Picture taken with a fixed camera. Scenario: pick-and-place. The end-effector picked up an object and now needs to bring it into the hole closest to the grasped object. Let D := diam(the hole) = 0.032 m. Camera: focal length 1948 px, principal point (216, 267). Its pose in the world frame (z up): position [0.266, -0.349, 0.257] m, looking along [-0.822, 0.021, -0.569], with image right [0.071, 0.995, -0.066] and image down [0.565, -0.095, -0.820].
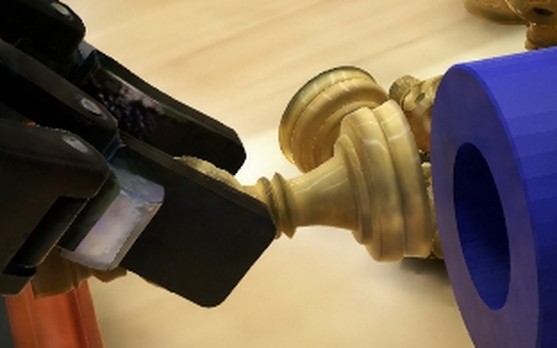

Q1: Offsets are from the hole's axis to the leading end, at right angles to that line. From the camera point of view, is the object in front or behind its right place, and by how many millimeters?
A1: Behind, 12.6 mm
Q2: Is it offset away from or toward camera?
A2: Away
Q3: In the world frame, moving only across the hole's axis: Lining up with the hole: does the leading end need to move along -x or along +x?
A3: +x
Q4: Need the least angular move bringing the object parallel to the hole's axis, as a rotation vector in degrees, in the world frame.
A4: [-4, -1, 1]
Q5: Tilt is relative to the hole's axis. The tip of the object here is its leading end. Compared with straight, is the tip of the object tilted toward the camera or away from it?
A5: The tip is tilted 3° toward the camera.
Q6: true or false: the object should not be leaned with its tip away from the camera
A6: false
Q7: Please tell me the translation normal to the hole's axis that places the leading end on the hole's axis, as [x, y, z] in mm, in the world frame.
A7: [16.6, 2.6, -2.3]
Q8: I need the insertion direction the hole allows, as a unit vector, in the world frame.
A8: [-0.16, 0.99, 0.00]
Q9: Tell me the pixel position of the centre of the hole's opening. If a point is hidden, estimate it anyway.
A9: (480, 226)
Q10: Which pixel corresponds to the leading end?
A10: (407, 178)
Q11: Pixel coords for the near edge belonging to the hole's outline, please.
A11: (505, 223)
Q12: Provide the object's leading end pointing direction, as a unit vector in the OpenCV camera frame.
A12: [0.97, -0.22, 0.09]
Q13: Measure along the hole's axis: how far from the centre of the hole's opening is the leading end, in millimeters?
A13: 8.8 mm
